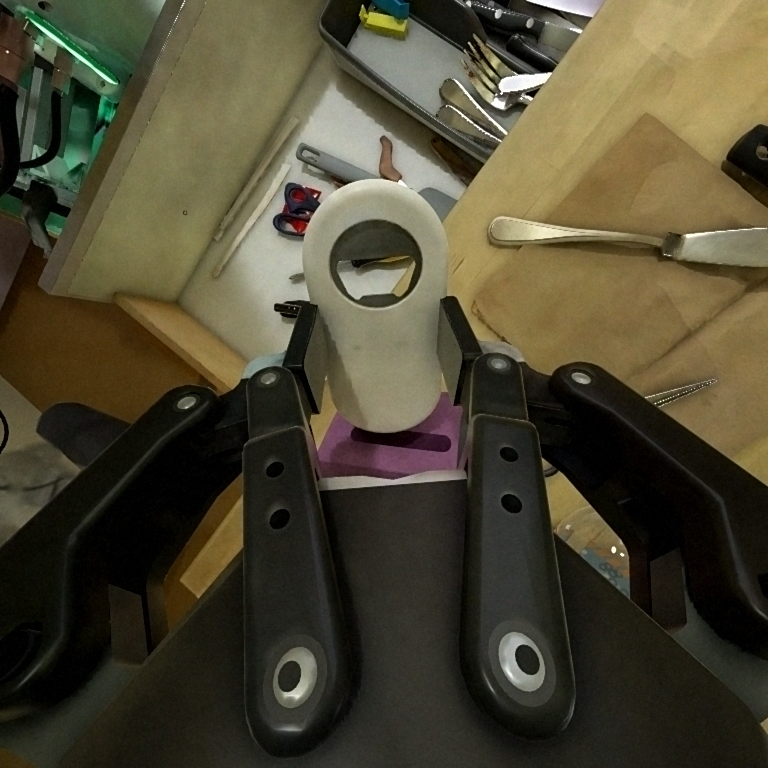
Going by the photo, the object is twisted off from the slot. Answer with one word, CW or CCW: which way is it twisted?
CCW
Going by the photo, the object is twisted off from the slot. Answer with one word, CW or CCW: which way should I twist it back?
CW
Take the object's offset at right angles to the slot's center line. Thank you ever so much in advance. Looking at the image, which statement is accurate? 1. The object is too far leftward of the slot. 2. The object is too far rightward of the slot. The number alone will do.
1
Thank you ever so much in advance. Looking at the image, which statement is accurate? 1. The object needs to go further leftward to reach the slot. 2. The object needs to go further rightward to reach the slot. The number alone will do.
2
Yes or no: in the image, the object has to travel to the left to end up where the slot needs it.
No
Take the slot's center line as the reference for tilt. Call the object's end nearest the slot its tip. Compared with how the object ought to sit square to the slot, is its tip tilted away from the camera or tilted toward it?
Toward it
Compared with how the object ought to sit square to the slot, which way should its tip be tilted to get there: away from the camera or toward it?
Away from the camera
